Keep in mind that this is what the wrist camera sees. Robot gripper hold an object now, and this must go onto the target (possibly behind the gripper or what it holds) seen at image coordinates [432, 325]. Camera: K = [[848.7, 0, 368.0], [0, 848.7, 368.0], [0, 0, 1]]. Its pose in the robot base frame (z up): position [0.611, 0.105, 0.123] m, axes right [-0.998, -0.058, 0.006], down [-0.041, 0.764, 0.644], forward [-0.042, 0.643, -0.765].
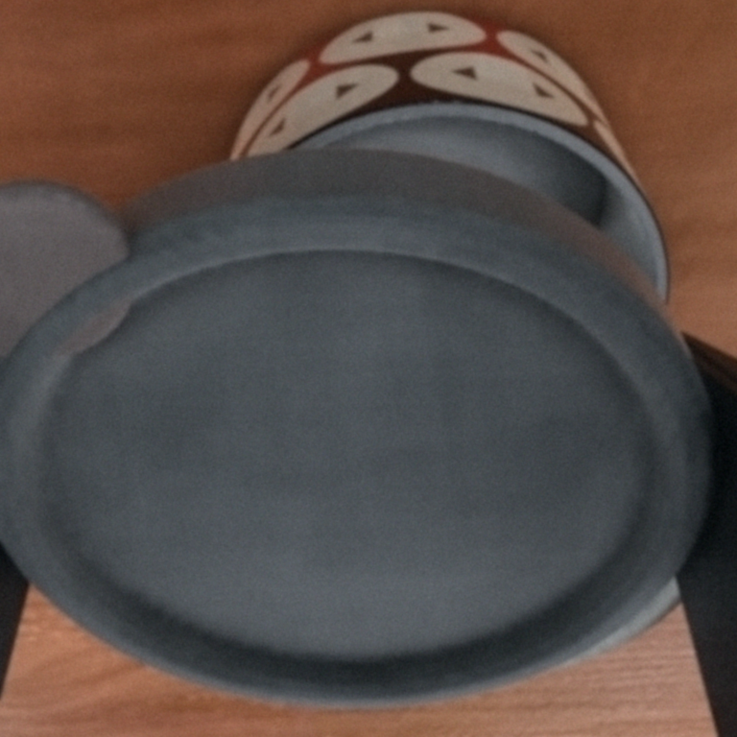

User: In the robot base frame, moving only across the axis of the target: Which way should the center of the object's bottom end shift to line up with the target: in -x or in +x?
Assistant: -x
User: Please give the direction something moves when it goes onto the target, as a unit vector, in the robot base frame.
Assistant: [0.00, 0.00, -1.00]
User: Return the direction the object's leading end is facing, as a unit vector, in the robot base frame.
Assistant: [-0.02, 0.00, -1.00]
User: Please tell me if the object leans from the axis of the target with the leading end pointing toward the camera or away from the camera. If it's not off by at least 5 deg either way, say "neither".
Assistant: neither
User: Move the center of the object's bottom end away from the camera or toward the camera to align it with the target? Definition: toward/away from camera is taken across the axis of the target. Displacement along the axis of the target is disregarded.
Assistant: away
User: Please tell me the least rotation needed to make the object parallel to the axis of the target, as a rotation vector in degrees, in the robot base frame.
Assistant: [0, -1, 0]
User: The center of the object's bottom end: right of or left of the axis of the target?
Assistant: left
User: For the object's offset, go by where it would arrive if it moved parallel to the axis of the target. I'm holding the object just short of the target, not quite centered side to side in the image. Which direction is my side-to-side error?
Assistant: Leftward.
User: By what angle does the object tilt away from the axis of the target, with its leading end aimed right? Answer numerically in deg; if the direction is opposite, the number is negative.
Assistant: 1
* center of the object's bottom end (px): (347, 454)
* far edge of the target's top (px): (434, 483)
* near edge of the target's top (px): (430, 98)
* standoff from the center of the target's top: 31.7 mm
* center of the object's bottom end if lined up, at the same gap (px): (451, 505)
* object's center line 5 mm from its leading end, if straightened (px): (347, 491)
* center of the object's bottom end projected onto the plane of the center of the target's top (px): (351, 276)
